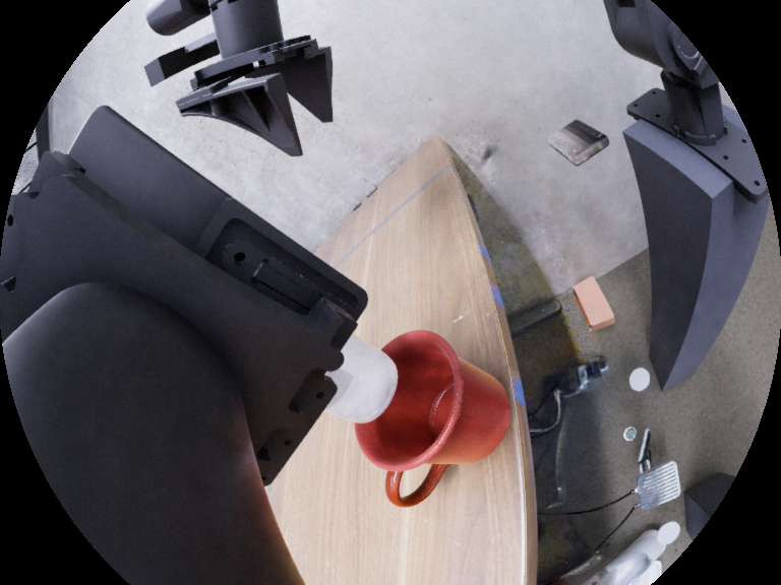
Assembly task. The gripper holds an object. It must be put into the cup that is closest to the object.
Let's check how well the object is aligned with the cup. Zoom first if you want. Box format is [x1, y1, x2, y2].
[280, 280, 500, 500]
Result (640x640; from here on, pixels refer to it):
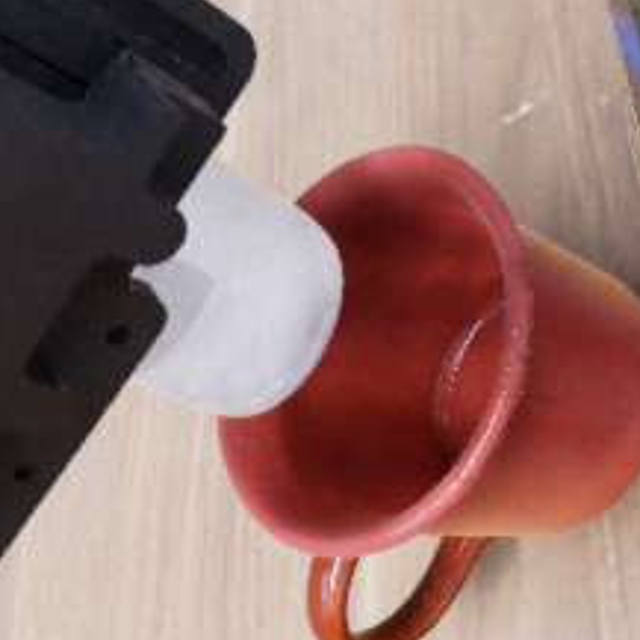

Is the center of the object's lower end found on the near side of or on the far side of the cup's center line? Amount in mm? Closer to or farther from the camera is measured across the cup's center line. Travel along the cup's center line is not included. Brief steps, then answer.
Leading end at (284, 327), cup at (340, 341)
Gap along the axis ≈ 7.0 mm
Pushed straight in, it lands at (307, 334)
Its miss has a component of 33.6 px to the far side
Scale that way ≈ 2.87 px/mm
Offset = 33.6 / 2.87 = 11.7 mm
Answer: 11.7 mm to the far side

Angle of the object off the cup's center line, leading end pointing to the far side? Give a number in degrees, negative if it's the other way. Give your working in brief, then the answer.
If it were straight, the object would be seen about 53° from end-on
It's seen about 59° from end-on
Its back end leans 59 - 53 = 6° to the far side, so its leading end points to the near side
Answer: -6

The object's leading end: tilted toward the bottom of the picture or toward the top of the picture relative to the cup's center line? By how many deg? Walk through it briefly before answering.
Leading end at (284, 327)
30 mm back along its center line: (171, 269)
If it were straight, that would be at (171, 286)
The difference has a component of 16.5 px toward the top of the picture
At about 4.83 px/mm, that's 16.5 / 4.83 = 3.4 mm
Its back end leans asin(3.4 / 30) = 7° that way, so its leading end points toward the bottom of the picture
Answer: 7 degrees down
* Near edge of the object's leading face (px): (334, 342)
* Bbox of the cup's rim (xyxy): [222, 158, 502, 539]
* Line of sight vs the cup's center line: 49 degrees
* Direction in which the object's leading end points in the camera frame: [0.75, 0.55, 0.37]
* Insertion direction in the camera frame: [0.73, 0.46, 0.50]
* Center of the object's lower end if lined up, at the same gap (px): (317, 333)
